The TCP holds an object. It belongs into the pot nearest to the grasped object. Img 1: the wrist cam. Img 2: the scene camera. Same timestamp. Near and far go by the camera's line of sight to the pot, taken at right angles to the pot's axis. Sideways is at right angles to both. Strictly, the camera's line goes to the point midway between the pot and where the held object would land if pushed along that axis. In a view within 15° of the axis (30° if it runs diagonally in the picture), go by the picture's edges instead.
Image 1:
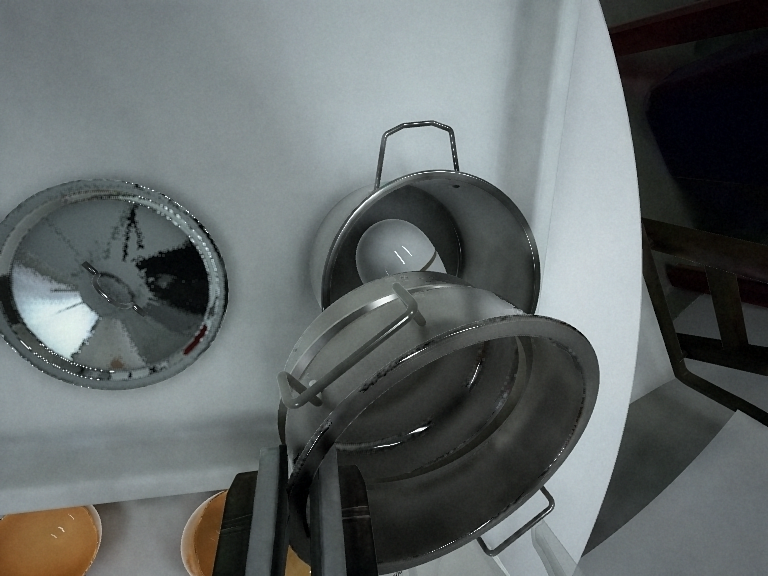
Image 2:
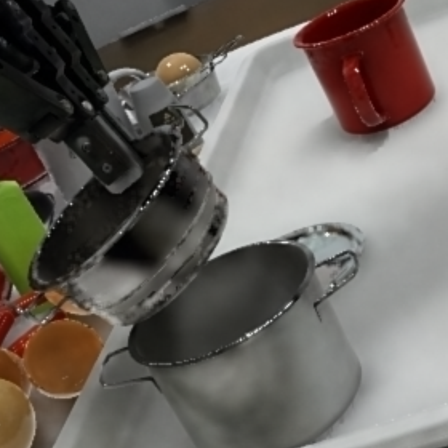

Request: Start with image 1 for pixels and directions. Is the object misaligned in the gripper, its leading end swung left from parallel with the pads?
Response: yes

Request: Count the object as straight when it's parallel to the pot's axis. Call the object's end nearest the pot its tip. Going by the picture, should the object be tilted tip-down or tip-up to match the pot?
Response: tip-down

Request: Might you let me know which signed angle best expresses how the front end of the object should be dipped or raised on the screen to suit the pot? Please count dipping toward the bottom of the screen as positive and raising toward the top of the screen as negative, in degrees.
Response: +18°

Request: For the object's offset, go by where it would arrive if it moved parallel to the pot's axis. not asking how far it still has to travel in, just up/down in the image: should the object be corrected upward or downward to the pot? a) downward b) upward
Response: b

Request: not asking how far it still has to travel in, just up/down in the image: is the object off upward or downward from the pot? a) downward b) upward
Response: a

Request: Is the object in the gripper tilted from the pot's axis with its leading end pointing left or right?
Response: left
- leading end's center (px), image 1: (392, 366)
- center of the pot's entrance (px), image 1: (439, 292)
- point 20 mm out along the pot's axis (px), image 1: (461, 304)
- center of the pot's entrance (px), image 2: (221, 298)
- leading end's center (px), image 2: (171, 259)
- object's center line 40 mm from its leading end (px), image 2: (110, 209)
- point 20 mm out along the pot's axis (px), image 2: (202, 264)
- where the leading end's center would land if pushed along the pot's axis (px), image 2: (186, 287)
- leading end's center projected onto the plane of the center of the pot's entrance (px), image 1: (379, 350)

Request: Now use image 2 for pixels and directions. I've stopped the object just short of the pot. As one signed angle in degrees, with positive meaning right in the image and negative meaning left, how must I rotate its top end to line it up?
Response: 19°

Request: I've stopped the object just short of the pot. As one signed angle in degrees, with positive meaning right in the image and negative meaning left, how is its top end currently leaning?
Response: -19°

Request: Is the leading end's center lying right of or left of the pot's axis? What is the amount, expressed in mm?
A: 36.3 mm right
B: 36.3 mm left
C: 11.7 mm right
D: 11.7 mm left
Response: D

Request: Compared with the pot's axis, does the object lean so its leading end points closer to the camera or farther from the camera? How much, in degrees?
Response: farther, 1°
